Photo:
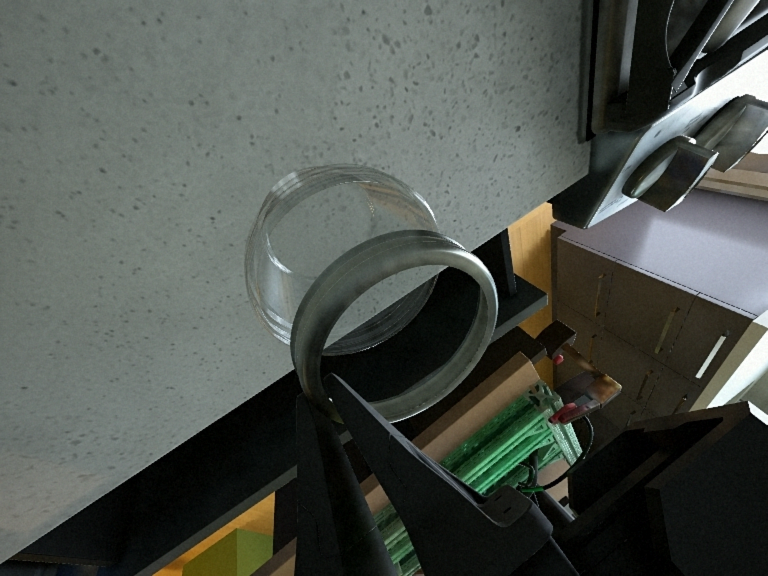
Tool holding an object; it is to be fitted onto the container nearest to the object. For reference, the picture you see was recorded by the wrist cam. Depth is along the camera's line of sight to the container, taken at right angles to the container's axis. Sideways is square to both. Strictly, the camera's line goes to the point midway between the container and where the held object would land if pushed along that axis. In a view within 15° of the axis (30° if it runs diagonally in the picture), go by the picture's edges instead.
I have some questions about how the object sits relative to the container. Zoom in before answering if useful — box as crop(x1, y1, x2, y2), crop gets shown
crop(160, 130, 590, 560)
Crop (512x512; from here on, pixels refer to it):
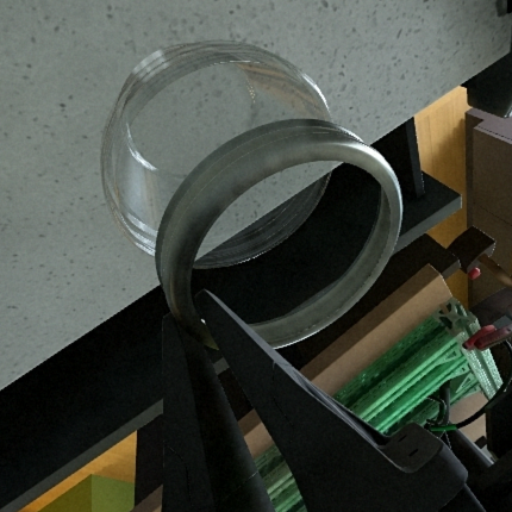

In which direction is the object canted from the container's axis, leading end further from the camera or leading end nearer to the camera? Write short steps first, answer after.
If it were straight, the object would be seen about 47° from end-on
It's seen about 45° from end-on
Its back end leans 47 - 45 = 2° nearer to the camera, so its leading end points further from the camera
Final answer: Further

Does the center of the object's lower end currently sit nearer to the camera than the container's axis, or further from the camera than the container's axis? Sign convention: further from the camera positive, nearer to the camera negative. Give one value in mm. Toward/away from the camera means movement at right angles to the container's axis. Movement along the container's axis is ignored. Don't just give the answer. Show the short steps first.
Leading end at x=281, y=236, container at x=235, y=178
Gap along the axis ≈ 10.8 mm
Pushed straight on, it lands at x=269, y=219
Its miss has a component of 52.8 px further from the camera
Scale that way ≈ 2.08 px/mm
Offset = 52.8 / 2.08 = 25.4 mm
Final answer: 25.4

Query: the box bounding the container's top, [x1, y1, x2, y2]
[105, 54, 337, 269]

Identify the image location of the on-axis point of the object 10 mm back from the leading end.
x=293, y=252

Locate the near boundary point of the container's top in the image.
x=162, y=77

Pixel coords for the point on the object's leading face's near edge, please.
x=217, y=146

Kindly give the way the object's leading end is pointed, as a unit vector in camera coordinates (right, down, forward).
[-0.40, -0.46, 0.79]

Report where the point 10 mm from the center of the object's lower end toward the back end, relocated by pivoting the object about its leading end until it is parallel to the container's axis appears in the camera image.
x=293, y=253
